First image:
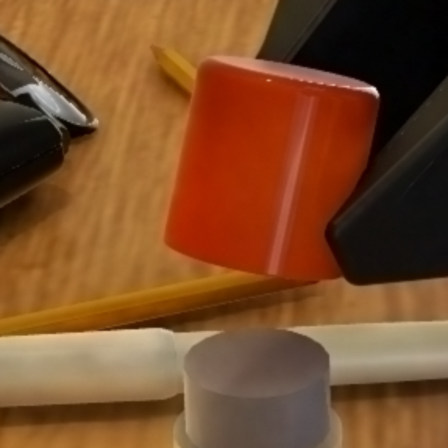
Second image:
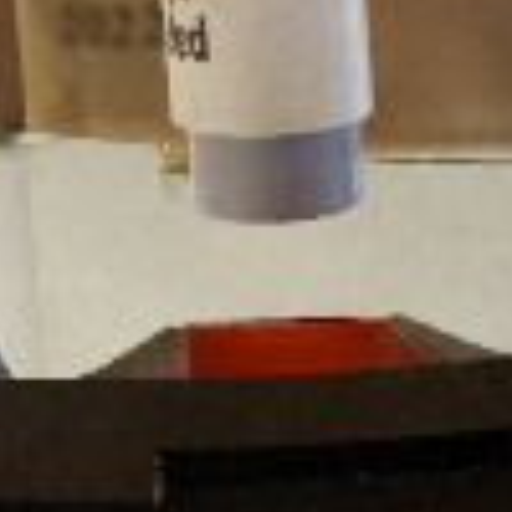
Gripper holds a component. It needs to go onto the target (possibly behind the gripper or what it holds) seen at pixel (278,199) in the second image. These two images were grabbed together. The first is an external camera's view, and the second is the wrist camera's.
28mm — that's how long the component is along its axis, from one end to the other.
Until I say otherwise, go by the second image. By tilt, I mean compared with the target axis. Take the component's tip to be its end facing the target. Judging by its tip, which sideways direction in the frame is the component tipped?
Right
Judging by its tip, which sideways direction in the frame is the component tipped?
Right
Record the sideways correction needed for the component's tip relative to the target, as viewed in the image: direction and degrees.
Left, 2°
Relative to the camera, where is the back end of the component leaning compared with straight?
Toward the camera
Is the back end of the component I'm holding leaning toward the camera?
Yes.
